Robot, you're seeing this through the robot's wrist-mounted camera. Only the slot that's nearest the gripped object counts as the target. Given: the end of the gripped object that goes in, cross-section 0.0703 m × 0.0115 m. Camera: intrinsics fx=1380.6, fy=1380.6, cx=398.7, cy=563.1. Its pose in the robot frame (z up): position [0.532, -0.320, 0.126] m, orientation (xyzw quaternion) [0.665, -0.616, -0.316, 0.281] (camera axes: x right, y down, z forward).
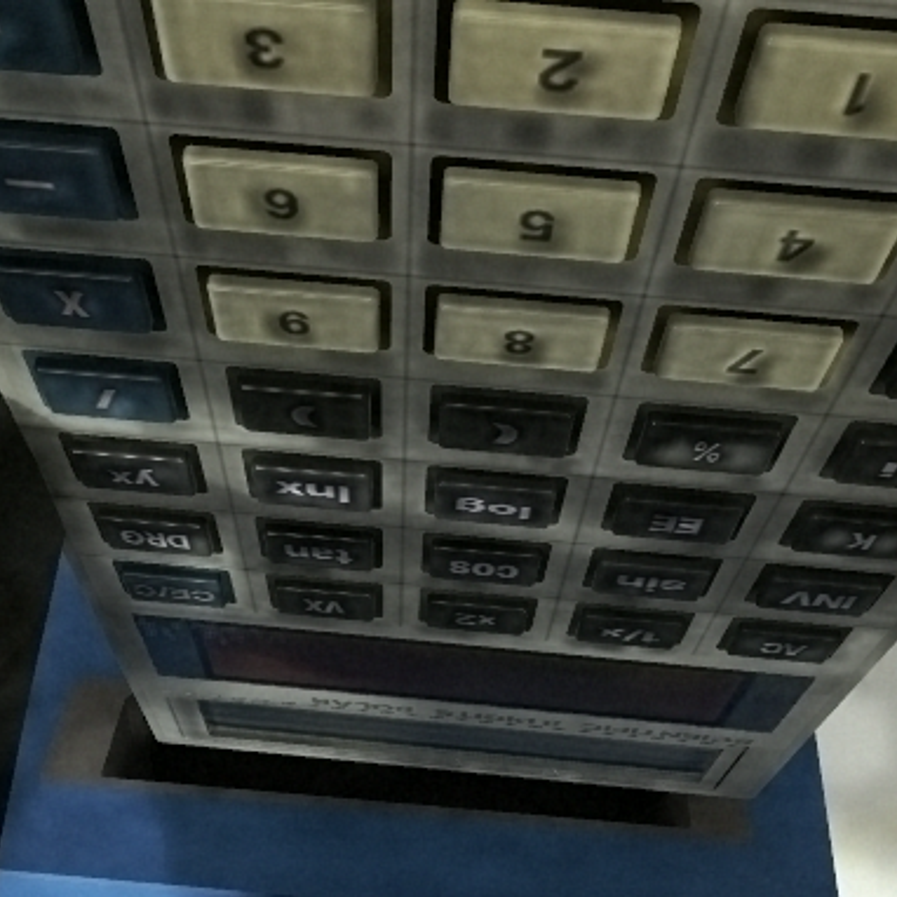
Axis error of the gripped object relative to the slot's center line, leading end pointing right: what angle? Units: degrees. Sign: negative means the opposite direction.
0
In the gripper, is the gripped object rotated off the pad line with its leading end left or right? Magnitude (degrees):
0 deg
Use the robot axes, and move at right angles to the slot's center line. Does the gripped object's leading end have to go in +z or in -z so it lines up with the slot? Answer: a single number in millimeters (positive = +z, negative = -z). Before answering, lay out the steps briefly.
Move right ≈ -6.6 mm, along [0.00, -1.00, 0.03]
Move away from the camera ≈ 1.0 mm, along [0.00, -0.03, -1.00]
z: -6.6 × 0.03 + 1.0 × -1.0 = -1.2 mm
So: -1.2
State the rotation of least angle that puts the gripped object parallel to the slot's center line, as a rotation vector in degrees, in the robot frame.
[0, 15, -1]
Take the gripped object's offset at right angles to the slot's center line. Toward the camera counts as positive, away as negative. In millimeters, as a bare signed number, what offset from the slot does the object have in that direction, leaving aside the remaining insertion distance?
1.0
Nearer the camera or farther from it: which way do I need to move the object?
Farther from it.
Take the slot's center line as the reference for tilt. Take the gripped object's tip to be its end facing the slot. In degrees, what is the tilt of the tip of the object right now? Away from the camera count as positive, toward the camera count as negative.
+15°
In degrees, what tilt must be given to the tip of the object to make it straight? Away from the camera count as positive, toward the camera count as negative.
-15°
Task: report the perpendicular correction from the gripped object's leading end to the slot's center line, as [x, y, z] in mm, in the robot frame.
[0.0, 6.6, -1.2]
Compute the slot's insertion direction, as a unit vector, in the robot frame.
[-1.00, 0.00, 0.00]
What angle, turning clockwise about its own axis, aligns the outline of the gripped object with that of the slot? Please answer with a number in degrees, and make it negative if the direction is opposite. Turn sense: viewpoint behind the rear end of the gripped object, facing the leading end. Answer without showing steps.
-1
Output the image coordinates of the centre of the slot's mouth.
x=398, y=756
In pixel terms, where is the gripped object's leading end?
x=456, y=727
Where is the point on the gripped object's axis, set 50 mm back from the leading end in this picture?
x=483, y=546
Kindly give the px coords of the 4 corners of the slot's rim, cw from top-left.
x=123, y=687, x=683, y=736, x=689, y=828, x=101, y=777
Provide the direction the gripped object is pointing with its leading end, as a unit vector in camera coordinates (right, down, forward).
[-0.01, 0.42, 0.91]
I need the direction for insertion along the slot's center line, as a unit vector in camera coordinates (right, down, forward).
[-0.04, 0.64, 0.77]
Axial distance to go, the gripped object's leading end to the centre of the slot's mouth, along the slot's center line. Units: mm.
9.4 mm
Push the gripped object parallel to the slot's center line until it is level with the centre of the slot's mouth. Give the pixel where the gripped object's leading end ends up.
x=451, y=768
